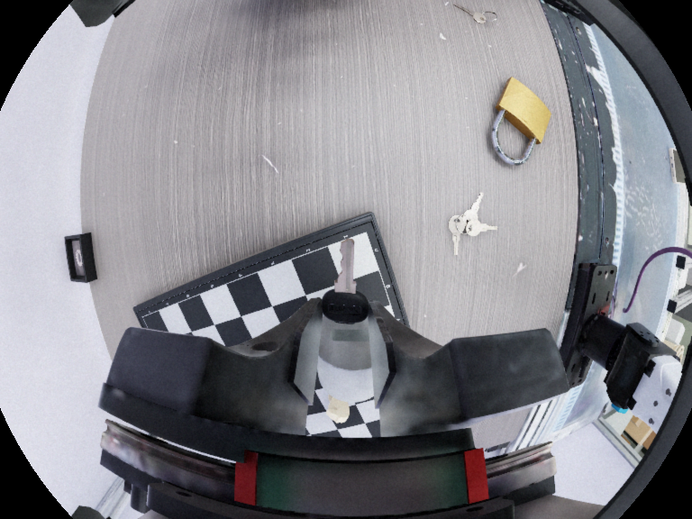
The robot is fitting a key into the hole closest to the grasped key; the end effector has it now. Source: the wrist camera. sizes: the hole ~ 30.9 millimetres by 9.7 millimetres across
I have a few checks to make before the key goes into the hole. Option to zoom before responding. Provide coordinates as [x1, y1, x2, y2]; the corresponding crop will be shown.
[270, 180, 470, 380]
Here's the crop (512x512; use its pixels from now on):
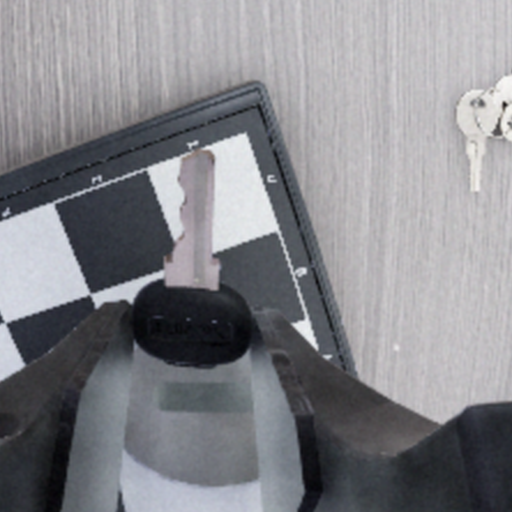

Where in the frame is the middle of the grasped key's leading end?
(191, 358)

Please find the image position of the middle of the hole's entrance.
(214, 397)

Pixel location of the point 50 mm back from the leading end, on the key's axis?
(193, 210)

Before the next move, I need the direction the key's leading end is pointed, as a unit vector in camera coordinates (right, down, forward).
[-0.01, 0.71, 0.70]

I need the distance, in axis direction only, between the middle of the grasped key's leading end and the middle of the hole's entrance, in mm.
14.4 mm

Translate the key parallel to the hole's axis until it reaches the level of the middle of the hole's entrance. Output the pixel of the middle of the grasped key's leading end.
(191, 395)

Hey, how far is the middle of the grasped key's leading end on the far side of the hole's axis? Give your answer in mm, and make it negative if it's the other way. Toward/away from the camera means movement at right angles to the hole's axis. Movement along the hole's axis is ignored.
0.3

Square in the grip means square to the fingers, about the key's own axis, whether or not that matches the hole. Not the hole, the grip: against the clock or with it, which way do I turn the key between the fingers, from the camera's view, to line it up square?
against

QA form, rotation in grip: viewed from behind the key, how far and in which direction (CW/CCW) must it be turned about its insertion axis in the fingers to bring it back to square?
5° CCW

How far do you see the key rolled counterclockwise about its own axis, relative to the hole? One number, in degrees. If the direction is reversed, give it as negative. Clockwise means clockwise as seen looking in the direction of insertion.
-5

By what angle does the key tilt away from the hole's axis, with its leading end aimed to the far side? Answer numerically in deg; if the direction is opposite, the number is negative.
9

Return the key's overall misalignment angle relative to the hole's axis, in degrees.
9°
